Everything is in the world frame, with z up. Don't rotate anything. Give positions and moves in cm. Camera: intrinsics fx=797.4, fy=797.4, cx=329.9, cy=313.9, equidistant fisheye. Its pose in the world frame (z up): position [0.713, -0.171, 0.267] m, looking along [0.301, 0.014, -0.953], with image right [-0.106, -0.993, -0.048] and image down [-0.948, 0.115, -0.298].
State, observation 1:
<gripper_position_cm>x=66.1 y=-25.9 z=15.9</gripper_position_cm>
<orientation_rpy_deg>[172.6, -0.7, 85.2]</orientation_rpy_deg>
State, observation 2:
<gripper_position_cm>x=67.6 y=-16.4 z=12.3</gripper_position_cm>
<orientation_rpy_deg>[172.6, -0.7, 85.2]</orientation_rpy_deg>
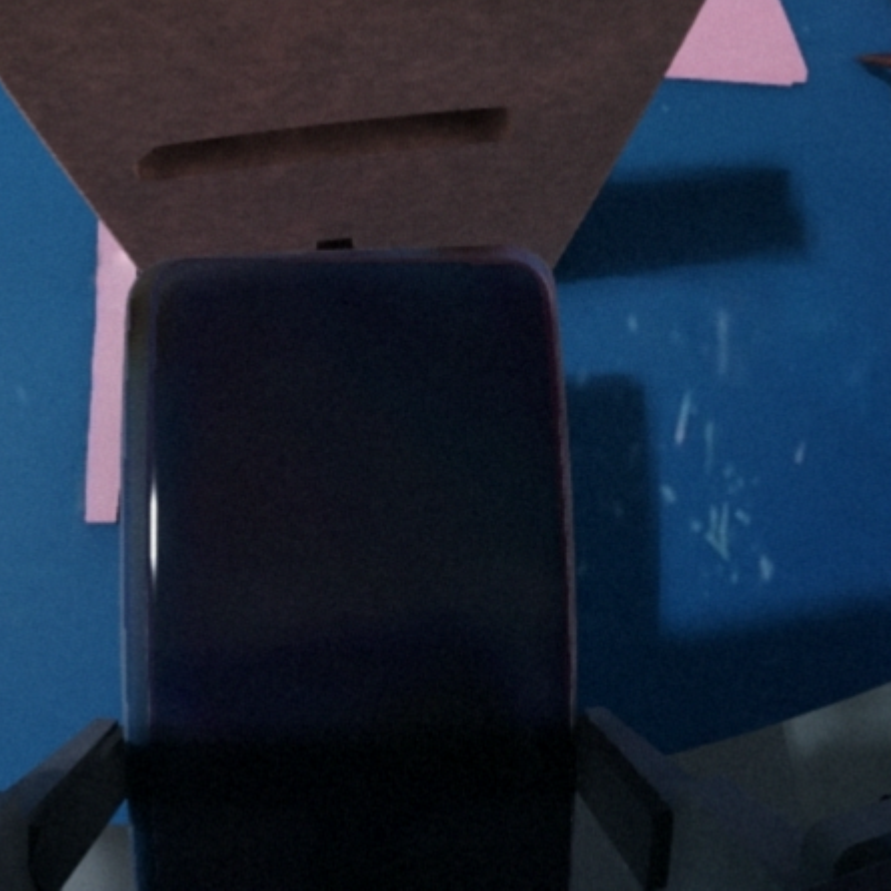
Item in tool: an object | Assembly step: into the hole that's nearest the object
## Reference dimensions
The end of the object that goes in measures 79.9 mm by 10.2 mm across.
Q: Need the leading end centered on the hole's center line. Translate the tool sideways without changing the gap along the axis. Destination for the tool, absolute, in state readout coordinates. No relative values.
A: x=67.6 y=-16.4 z=11.0
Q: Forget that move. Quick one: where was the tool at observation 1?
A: x=66.1 y=-25.9 z=15.9
